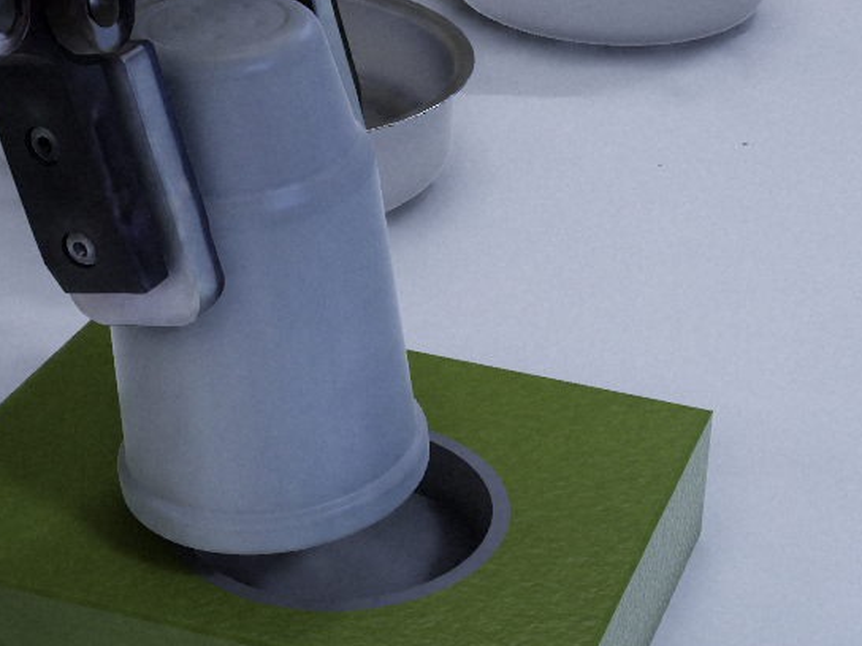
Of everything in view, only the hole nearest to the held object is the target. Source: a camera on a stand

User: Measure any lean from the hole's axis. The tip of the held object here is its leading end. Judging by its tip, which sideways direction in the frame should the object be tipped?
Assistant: Left

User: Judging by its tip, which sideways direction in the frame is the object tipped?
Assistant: Right

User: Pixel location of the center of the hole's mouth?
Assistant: (337, 506)

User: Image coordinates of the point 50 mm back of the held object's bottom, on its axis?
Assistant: (234, 165)

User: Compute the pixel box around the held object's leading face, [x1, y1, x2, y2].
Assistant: [122, 388, 429, 558]

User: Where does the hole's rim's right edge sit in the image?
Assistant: (492, 503)

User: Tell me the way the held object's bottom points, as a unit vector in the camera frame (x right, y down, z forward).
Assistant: [0.04, 0.85, 0.52]

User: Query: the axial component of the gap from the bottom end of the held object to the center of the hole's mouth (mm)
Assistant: 7.5 mm

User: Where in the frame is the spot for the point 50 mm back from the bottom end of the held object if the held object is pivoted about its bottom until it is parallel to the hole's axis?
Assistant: (270, 163)

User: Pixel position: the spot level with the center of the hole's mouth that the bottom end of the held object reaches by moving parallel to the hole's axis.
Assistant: (278, 509)

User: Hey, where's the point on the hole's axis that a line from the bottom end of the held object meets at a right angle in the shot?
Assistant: (336, 465)

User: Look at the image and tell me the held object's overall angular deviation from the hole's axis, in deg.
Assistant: 6°
